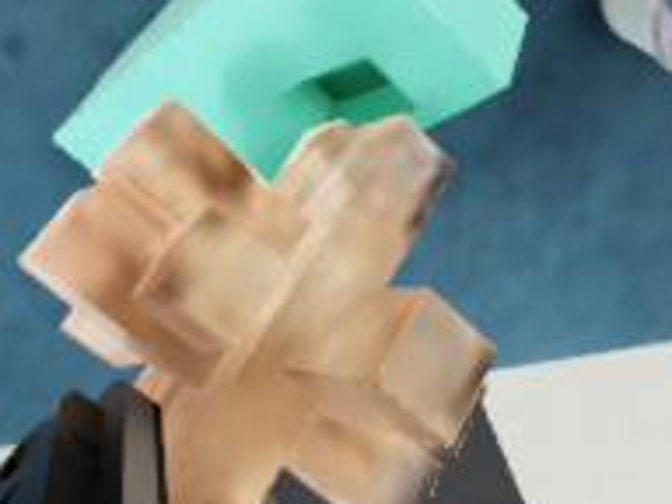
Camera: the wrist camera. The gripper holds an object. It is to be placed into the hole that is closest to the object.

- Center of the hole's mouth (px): (336, 108)
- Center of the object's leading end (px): (377, 144)
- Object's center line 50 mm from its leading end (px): (217, 393)
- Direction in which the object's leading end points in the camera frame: [0.50, -0.72, 0.48]
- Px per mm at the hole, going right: 5.2
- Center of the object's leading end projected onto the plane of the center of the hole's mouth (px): (391, 112)
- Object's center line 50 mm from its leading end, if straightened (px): (270, 393)
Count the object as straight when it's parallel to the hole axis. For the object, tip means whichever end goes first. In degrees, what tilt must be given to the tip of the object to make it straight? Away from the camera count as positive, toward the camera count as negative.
+14.8°
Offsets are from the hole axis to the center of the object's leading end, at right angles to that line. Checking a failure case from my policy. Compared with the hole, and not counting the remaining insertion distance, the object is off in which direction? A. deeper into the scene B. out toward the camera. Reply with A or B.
B
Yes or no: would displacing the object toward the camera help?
No
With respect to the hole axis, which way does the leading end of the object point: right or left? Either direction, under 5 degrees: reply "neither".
Right
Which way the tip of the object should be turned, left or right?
It should be turned to the left.
